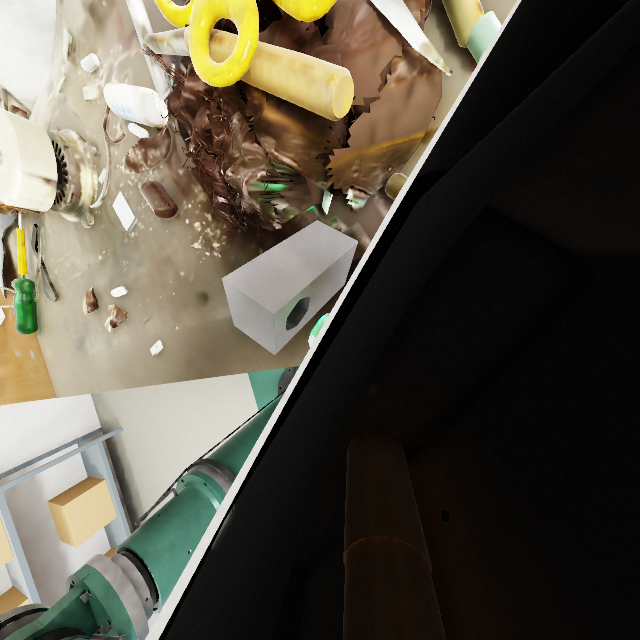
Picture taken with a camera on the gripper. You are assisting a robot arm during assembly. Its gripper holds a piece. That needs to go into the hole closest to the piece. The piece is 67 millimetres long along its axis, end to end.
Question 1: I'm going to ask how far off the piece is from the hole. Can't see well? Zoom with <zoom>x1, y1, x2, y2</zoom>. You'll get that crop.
<zoom>260, 260, 360, 360</zoom>
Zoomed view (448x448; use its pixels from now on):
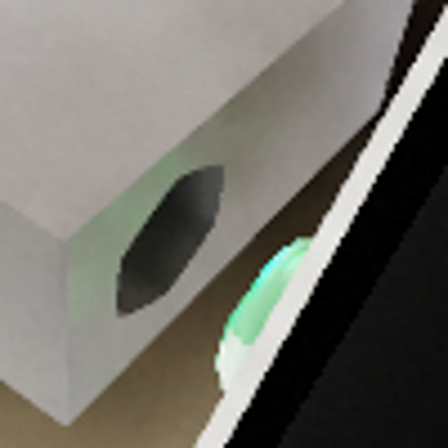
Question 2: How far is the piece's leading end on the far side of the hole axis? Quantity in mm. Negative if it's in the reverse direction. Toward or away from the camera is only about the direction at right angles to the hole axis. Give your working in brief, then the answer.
Leading end at (255, 297), hole at (171, 240)
Gap along the axis ≈ 14.2 mm
Pushed straight in, it lands at (172, 243)
Its miss has a component of 1.8 px farther from the camera
Scale that way ≈ 2.5 px/mm
Offset = 1.8 / 2.5 = 0.7 mm
So: 0.7
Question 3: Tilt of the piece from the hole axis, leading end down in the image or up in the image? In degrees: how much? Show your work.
Leading end at (255, 297)
10 mm back along its center line: (316, 338)
If it were straight, that would be at (316, 337)
The difference has a component of 1.0 px down in the image
At about 7.53 px/mm, that's 1.0 / 7.53 = 0.1 mm
Its rear end leans asin(0.1 / 10) = 1° that way, so its leading end points up in the image
So: Up, 1°
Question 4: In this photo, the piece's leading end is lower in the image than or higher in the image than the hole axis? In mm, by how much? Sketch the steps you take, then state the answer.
Leading end at (255, 297), hole at (171, 240)
Gap along the axis ≈ 14.2 mm
Pushed straight in, it lands at (172, 243)
Its miss has a component of 2.2 px down in the image
Scale that way ≈ 7.22 px/mm
Offset = 2.2 / 7.22 = 0.3 mm
So: Lower, 0.3 mm
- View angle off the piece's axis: 78°
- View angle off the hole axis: 70°
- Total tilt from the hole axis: 2°
